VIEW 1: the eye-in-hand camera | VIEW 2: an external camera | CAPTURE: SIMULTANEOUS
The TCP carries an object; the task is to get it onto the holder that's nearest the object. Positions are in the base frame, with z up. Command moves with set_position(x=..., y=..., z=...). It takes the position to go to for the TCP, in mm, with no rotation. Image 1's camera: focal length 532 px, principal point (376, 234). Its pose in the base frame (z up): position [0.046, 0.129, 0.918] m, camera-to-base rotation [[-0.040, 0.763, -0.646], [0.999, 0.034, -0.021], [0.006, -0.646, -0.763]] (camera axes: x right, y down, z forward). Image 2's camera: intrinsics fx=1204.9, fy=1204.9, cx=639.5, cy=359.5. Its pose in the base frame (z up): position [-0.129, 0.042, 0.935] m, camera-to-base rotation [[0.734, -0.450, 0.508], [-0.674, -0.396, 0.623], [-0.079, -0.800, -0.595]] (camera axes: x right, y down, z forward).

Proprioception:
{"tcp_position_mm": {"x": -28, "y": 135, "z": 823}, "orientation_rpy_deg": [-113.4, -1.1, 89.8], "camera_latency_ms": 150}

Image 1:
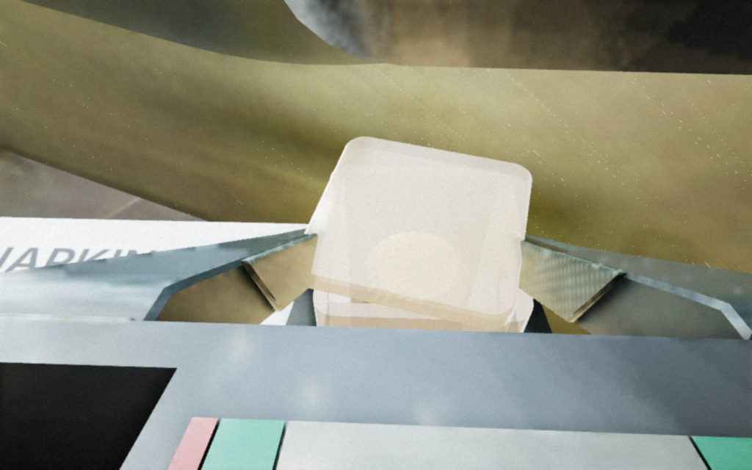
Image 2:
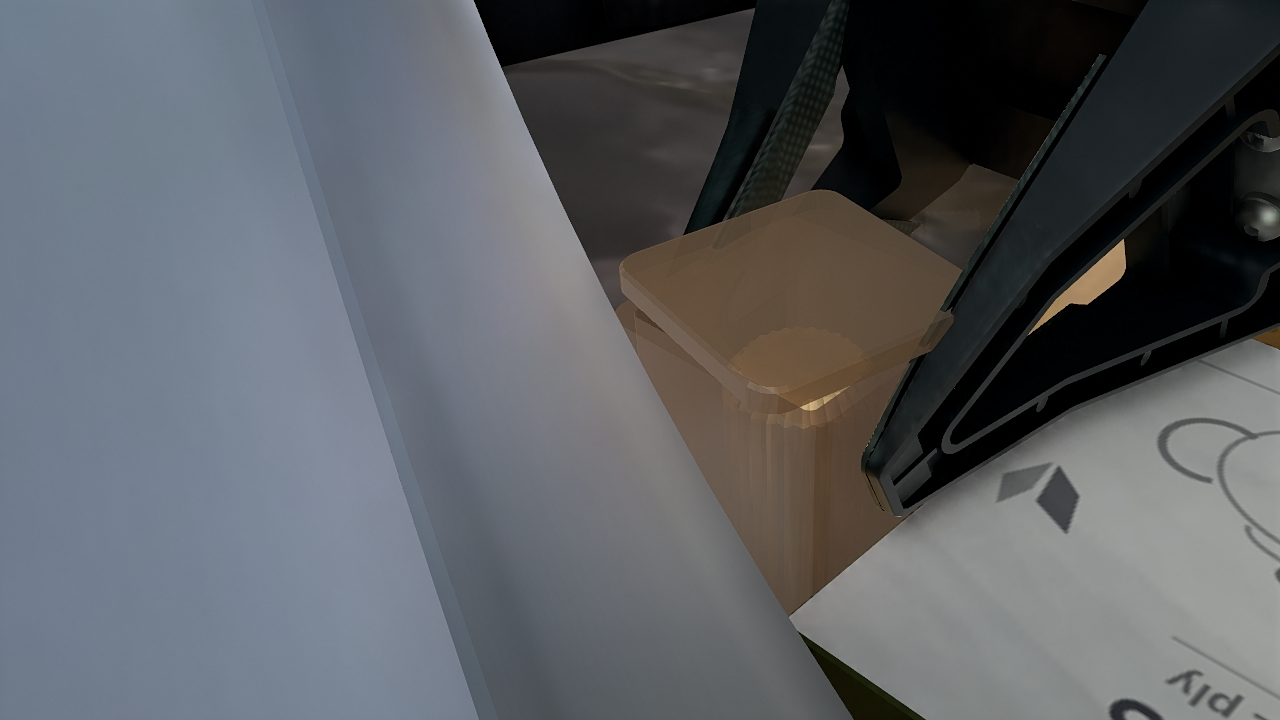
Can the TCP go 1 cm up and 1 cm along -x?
set_position(x=-38, y=135, z=833)
